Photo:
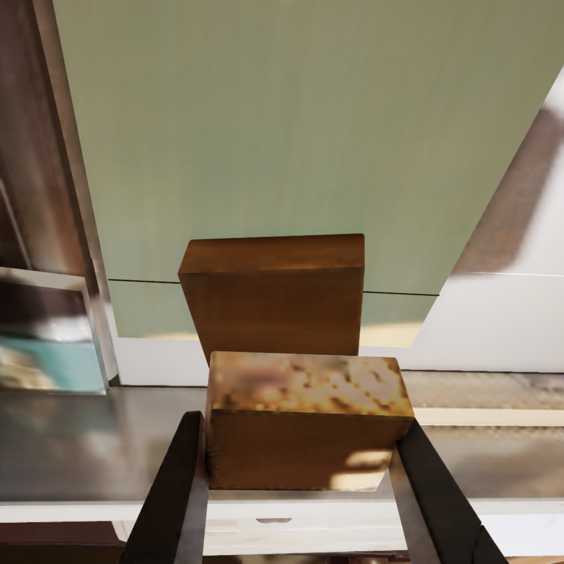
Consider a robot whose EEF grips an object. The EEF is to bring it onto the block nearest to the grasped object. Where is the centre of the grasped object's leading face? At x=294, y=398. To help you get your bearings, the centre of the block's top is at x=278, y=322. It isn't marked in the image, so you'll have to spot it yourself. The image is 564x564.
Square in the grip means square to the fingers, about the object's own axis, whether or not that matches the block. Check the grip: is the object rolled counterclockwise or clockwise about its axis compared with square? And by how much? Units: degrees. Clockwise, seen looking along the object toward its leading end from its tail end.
clockwise, 11.2°

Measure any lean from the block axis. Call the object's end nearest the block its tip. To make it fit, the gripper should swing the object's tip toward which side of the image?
Left

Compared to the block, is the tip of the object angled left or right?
Right.

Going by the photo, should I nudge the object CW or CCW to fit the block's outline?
Nudge it 11.8° CCW.

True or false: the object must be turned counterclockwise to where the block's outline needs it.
True

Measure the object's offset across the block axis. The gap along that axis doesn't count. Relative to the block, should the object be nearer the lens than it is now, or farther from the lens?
Nearer

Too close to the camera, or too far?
Too far.

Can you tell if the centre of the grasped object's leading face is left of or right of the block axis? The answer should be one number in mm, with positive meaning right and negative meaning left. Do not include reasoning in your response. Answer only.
2.9

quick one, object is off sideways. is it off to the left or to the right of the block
to the right

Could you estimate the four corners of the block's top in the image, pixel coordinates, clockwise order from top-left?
x=175, y=274, x=367, y=258, x=359, y=360, x=208, y=372

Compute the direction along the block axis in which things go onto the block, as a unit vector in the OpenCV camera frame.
[-0.05, -0.77, 0.64]

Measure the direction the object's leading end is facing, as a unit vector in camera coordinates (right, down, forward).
[-0.03, -0.77, 0.64]

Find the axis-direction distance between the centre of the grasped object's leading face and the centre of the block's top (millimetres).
20.4 mm

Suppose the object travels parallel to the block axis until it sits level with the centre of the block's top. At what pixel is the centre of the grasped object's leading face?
x=289, y=333

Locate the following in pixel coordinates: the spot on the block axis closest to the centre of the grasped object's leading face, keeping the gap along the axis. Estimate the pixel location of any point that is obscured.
x=282, y=388
